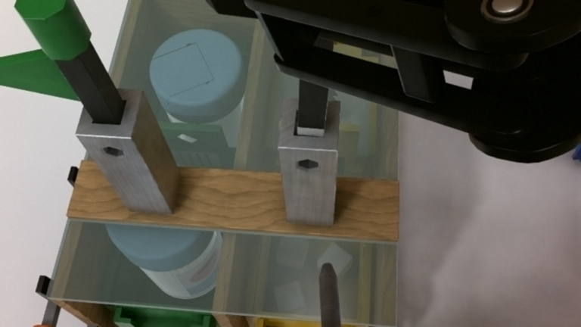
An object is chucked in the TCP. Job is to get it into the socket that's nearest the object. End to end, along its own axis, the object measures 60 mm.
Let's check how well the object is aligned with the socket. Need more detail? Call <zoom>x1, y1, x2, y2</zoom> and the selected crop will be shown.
<zoom>190, 37, 480, 327</zoom>
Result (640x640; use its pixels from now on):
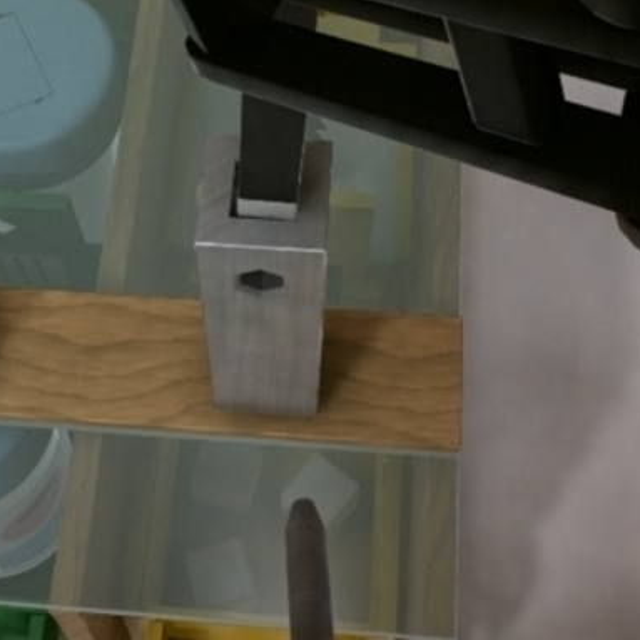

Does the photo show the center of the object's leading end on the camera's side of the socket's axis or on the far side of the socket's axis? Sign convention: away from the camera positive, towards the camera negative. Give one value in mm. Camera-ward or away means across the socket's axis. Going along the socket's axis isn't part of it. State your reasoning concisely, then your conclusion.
Leading end at (303, 503), socket at (260, 283)
Gap along the axis ≈ 34.8 mm
Pushed straight in, it lands at (317, 293)
Its miss has a component of 5.1 px away from the camera
Scale that way ≈ 2.84 px/mm
Offset = 5.1 / 2.84 = 1.8 mm
Answer: 1.8

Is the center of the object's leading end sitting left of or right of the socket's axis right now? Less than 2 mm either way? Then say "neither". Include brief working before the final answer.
Leading end at (303, 503), socket at (260, 283)
Gap along the axis ≈ 34.8 mm
Pushed straight in, it lands at (317, 293)
Its miss has a component of 57.0 px right
Scale that way ≈ 6.31 px/mm
Offset = 57.0 / 6.31 = 9.0 mm
Answer: Right

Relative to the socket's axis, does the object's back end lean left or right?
Right

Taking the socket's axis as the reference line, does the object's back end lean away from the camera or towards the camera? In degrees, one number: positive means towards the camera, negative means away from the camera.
18

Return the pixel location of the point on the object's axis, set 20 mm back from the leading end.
(311, 623)

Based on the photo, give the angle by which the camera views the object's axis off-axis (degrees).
54°

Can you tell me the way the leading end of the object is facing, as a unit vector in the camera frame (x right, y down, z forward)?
[-0.01, -0.70, 0.71]
